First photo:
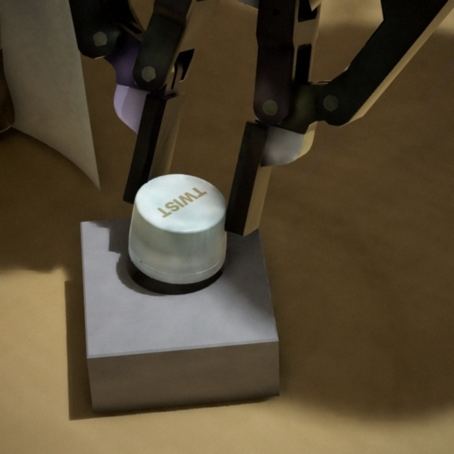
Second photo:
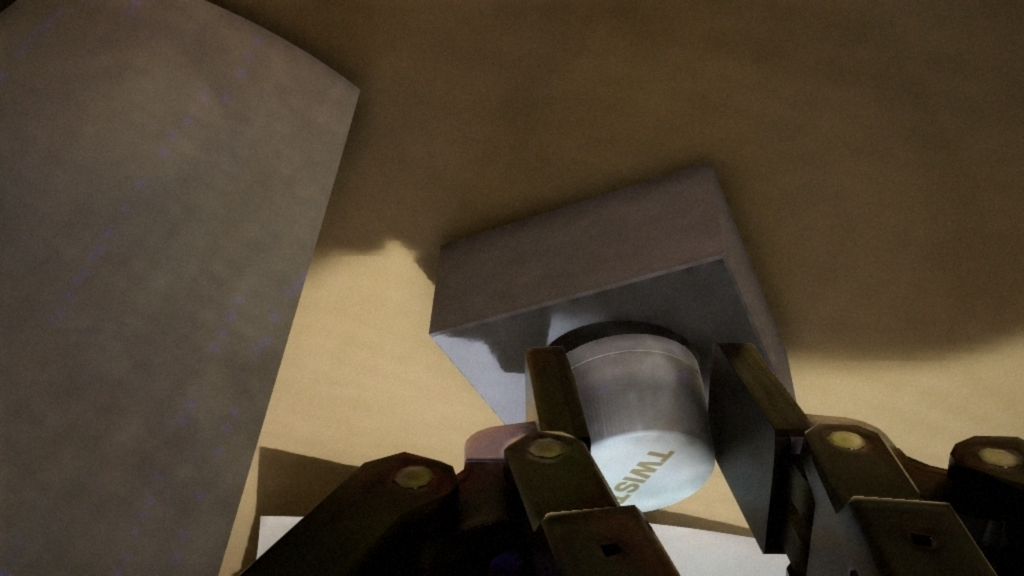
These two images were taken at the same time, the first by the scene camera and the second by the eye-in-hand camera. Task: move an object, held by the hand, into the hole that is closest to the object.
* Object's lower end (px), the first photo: (177, 250)
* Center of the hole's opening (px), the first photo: (176, 261)
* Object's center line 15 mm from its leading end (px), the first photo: (180, 217)
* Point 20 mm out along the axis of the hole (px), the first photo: (173, 215)
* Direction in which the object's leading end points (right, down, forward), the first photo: [-0.09, 0.74, 0.66]
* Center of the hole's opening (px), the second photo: (618, 370)
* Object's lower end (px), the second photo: (620, 383)
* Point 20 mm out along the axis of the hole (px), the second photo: (621, 454)
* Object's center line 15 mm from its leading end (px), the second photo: (632, 446)
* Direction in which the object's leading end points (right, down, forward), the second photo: [-0.08, -0.73, 0.68]
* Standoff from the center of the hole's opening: 4.0 mm
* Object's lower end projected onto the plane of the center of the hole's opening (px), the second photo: (619, 367)
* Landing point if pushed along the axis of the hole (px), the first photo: (177, 259)
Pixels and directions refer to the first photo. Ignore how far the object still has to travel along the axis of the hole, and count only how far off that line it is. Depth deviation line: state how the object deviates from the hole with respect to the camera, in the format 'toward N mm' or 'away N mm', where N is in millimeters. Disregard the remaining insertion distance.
away 0.7 mm
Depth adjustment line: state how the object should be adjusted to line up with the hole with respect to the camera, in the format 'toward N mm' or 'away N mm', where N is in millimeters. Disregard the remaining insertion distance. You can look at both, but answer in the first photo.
toward 0.7 mm
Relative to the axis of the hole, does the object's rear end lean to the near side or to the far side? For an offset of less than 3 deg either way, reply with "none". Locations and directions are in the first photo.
none
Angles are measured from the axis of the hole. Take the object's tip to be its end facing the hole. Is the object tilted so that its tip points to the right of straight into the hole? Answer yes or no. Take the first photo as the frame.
no
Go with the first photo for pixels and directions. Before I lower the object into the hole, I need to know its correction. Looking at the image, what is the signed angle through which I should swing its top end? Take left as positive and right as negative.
7°
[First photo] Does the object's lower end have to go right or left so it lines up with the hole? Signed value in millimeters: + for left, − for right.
0.5
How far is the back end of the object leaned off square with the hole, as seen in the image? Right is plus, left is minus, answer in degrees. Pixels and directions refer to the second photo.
7°
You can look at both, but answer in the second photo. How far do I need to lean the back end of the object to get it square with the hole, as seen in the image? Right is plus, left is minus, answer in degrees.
-7°
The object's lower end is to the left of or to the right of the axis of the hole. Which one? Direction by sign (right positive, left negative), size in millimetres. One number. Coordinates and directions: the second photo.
0.2
